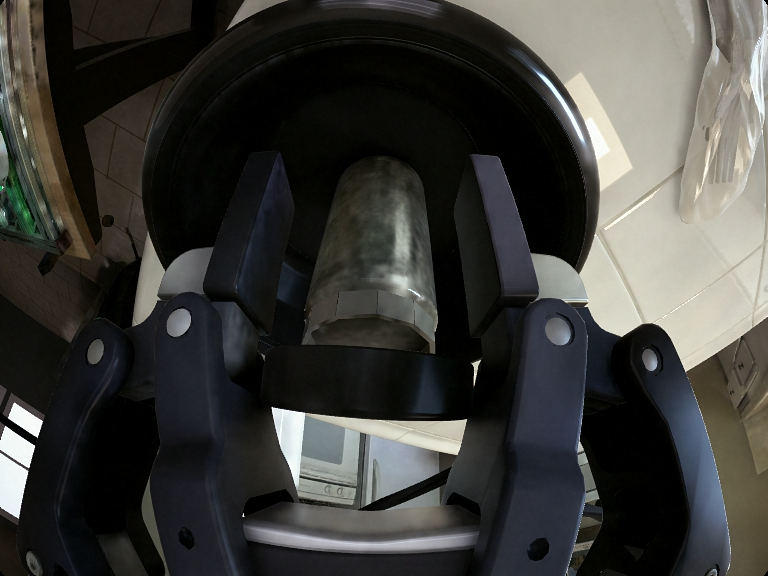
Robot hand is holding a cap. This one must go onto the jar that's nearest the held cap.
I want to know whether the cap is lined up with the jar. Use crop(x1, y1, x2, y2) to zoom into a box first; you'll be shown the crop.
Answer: crop(210, 80, 570, 440)
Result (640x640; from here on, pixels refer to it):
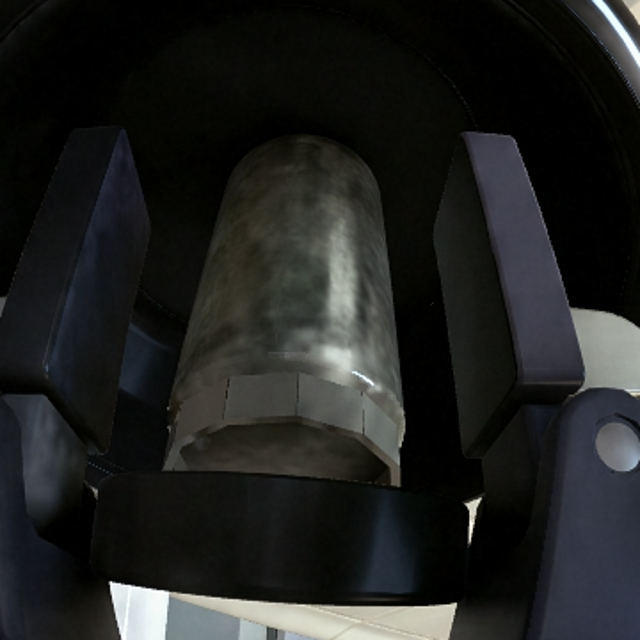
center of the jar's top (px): [281, 489]
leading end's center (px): [283, 505]
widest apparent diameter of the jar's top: 238 px
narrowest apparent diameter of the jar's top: 126 px
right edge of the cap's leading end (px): [460, 514]
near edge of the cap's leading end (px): [285, 473]
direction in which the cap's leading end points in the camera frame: [0.06, -0.93, 0.35]
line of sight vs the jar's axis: 59°
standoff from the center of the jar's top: 12.9 mm
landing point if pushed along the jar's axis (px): [288, 422]
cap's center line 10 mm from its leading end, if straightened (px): [278, 581]

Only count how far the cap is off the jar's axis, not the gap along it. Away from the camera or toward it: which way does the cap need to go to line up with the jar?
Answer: away

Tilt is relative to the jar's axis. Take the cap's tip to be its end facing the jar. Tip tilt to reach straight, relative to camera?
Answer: 22° away from the camera.
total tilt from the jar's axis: 22°
